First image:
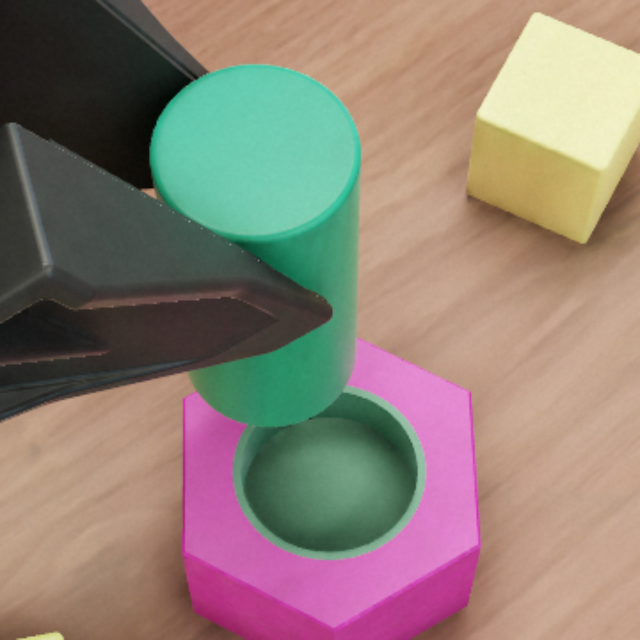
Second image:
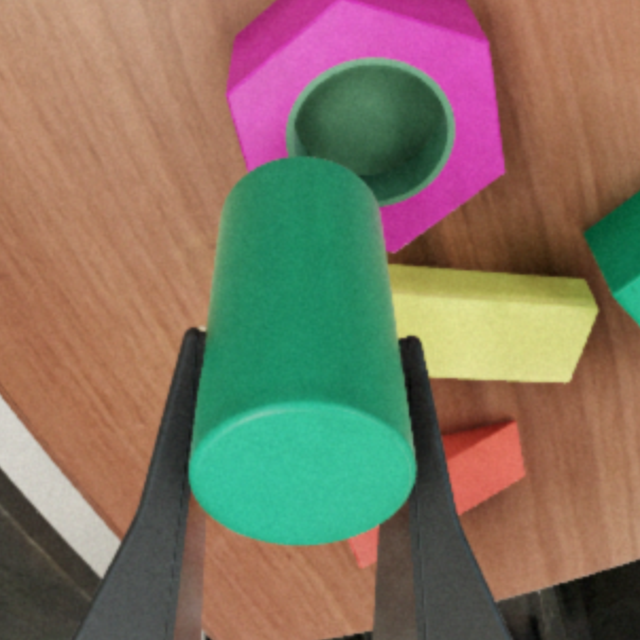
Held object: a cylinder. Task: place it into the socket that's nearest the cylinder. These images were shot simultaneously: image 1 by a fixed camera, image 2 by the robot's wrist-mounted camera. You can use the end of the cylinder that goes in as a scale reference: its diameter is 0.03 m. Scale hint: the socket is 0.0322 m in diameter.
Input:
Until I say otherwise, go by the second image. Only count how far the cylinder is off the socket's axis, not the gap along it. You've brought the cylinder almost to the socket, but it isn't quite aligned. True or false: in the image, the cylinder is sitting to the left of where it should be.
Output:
True
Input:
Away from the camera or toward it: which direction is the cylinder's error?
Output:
Away from the camera.
